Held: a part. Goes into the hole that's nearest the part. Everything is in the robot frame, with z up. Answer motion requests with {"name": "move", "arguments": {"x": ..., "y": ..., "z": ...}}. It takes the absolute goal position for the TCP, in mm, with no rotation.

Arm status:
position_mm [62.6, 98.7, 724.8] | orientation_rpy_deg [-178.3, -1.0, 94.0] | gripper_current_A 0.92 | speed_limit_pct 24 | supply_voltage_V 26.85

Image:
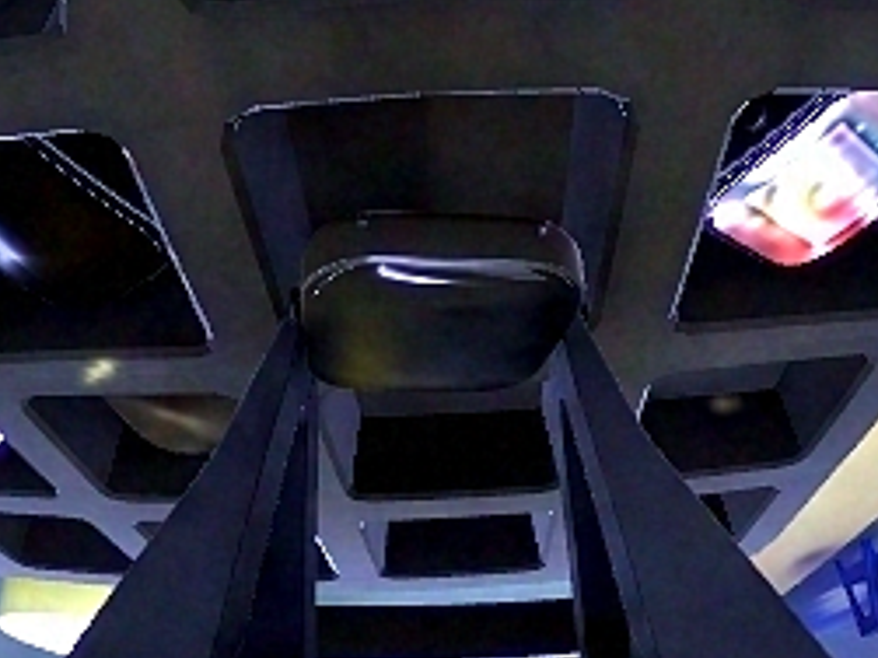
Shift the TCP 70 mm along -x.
{"name": "move", "arguments": {"x": -7.4, "y": 98.7, "z": 724.8}}
